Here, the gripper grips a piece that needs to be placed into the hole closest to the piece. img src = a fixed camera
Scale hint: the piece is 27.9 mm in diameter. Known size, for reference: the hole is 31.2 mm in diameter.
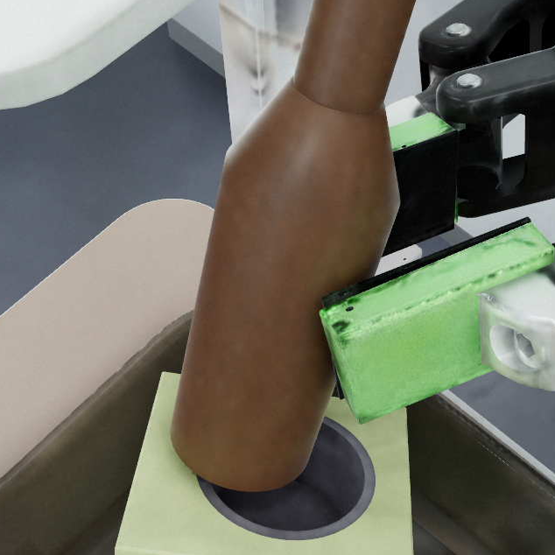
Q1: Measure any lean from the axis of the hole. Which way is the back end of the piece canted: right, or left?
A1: It's canted right.
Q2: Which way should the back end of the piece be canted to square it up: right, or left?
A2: It should be canted left.
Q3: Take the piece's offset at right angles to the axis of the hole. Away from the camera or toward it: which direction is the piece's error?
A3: Away from the camera.
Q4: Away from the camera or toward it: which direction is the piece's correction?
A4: Toward the camera.
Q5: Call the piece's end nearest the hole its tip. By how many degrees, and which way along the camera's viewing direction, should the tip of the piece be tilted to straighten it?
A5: 2° away from the camera
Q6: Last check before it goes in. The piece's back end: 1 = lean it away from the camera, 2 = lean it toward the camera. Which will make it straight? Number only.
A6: 2
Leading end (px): [240, 439]
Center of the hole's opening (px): [286, 467]
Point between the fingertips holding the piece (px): [295, 299]
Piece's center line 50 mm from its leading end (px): [301, 221]
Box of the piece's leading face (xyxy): [170, 391, 309, 492]
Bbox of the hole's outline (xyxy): [206, 412, 364, 530]
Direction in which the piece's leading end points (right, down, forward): [-0.25, 0.73, 0.64]
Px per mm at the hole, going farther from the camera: 3.7
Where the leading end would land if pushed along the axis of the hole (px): [239, 444]
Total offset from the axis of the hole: 10.6 mm
